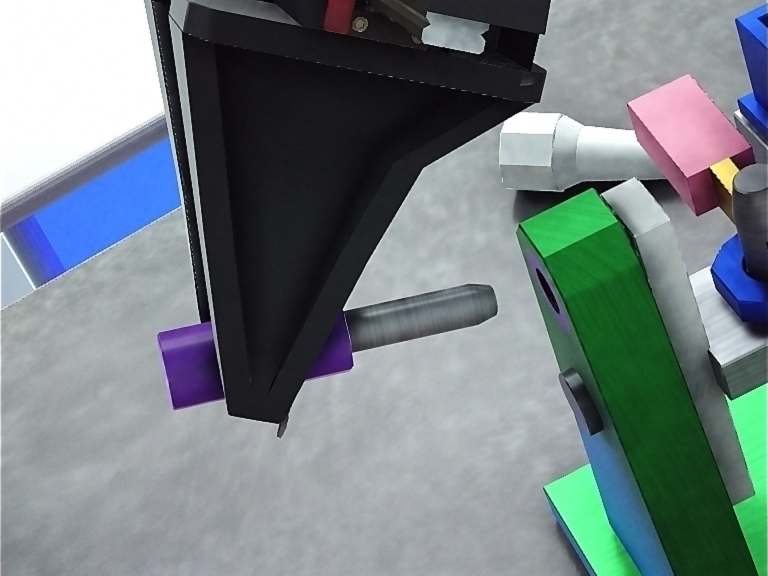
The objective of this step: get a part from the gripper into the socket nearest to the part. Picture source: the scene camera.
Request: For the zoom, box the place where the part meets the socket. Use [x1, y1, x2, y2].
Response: [300, 190, 630, 520]
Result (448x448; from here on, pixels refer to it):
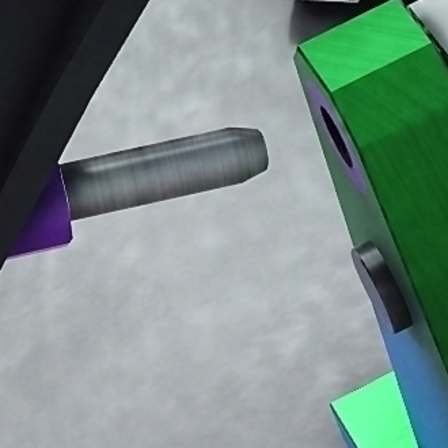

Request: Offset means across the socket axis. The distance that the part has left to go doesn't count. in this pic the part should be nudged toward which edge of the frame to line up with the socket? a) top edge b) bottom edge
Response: b

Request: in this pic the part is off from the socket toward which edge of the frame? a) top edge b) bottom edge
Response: a

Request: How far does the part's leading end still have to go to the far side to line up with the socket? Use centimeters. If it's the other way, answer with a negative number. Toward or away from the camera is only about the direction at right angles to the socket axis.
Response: 0.15

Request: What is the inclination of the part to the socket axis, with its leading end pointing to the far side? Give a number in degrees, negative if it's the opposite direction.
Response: 6

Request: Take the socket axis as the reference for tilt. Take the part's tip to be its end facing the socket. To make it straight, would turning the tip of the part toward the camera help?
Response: Yes

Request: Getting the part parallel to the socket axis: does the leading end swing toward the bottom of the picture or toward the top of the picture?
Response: up

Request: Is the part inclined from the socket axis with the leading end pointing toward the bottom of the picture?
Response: yes
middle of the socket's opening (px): (337, 137)
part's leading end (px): (263, 149)
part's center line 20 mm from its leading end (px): (123, 179)
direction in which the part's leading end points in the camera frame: [0.97, -0.21, 0.14]
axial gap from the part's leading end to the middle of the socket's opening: 1.02 cm
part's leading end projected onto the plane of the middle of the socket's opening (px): (327, 115)
